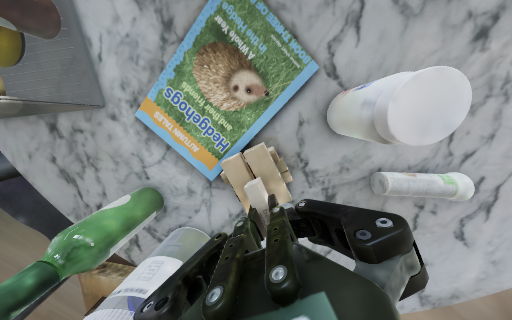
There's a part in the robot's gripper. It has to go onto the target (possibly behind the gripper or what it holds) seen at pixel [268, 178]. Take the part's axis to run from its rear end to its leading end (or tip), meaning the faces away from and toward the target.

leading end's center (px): x=267, y=210
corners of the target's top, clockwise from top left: x=242, y=153, x=263, y=143, x=292, y=200, x=272, y=208
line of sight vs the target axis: 23°
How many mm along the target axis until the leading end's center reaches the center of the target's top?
Hard to tell at this size: probably 6 to 25 mm. A closer look would settle it.
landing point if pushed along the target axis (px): x=267, y=202
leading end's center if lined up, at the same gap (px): x=268, y=184
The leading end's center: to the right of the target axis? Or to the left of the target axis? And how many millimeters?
1.1 mm left
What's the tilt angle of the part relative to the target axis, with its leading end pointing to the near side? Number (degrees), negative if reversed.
-13
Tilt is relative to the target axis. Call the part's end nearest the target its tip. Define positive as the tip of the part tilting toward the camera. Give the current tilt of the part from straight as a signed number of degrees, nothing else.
-13
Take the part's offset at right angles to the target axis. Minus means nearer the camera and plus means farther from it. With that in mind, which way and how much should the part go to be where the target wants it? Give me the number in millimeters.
-31.3 mm
